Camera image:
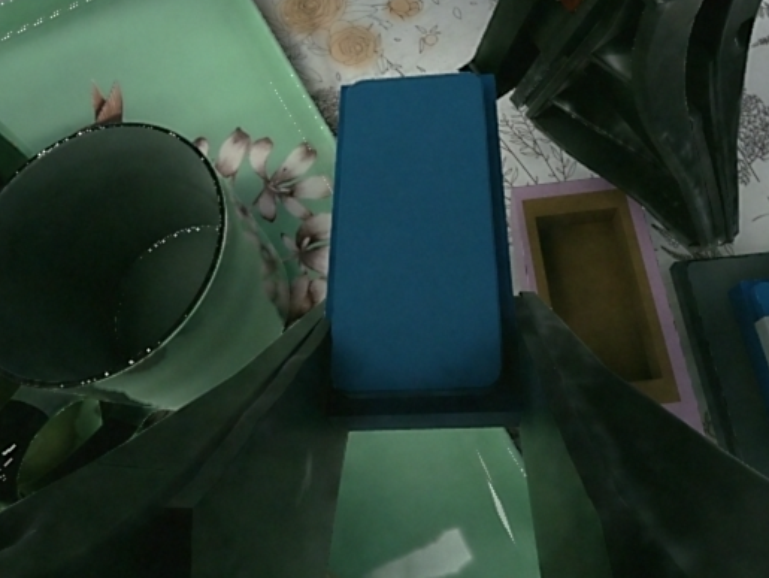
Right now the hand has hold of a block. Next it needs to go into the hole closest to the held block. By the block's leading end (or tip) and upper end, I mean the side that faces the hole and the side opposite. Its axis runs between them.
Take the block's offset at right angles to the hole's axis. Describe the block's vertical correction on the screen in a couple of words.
Move it up
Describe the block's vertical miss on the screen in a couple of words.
Too far down
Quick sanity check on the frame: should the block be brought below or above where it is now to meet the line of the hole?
Above
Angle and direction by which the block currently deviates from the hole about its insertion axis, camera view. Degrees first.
4° clockwise
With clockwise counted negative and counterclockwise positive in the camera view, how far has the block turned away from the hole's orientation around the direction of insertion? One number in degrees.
-4°
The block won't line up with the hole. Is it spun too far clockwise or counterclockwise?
It's spun 4° too far clockwise.
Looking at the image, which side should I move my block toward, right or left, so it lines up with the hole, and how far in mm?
Right, 52 mm
